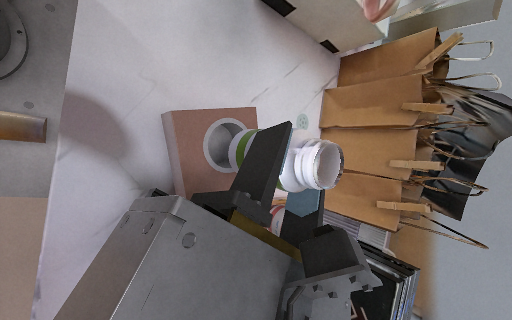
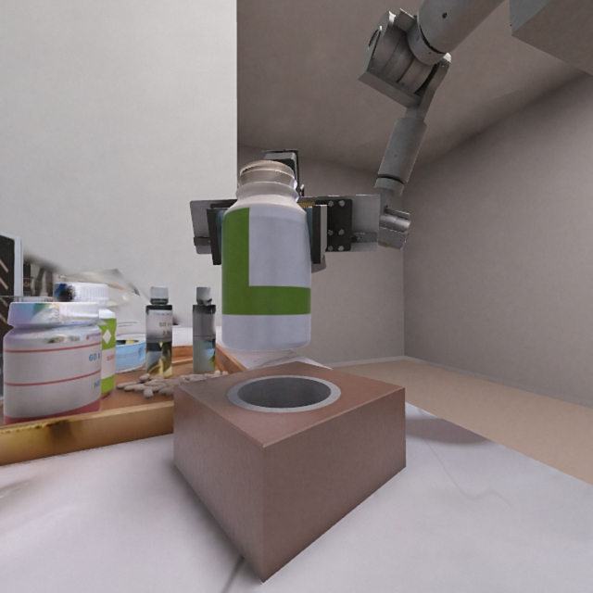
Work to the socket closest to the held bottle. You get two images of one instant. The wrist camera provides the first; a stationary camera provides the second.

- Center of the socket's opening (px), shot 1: (229, 145)
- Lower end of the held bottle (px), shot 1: (247, 152)
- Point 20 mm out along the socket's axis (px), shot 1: (238, 146)
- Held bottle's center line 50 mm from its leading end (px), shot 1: (281, 158)
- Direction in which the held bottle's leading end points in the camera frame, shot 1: [-0.59, -0.12, 0.80]
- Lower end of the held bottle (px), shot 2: (266, 344)
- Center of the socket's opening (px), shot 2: (284, 390)
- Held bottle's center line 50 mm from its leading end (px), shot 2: (267, 255)
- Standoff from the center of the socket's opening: 0.025 m
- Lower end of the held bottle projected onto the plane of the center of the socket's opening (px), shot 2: (267, 389)
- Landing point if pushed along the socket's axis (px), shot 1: (235, 151)
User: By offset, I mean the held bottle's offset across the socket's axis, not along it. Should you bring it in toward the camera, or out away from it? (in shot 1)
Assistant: In toward the camera
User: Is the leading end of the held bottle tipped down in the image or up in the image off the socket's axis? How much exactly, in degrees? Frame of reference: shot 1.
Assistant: Up, 0.3°
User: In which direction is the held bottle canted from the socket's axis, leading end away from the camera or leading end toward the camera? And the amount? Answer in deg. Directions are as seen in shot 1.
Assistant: Away, 0.5°
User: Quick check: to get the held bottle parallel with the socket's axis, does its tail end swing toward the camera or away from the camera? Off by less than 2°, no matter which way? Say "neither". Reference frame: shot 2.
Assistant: neither
